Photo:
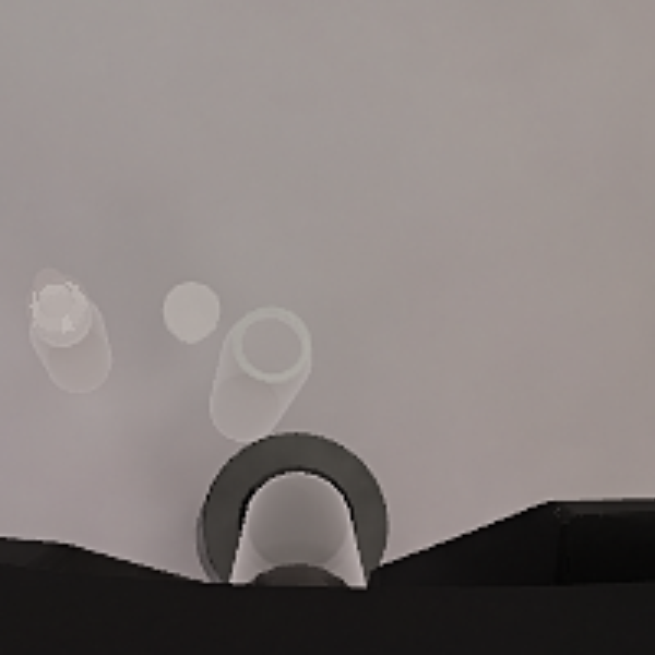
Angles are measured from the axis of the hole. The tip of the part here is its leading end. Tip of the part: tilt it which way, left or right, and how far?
8° to the left
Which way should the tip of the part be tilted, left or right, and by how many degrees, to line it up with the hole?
Left, 8 degrees
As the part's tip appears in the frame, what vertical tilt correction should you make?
Tip tilted down
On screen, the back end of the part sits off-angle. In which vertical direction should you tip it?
Up
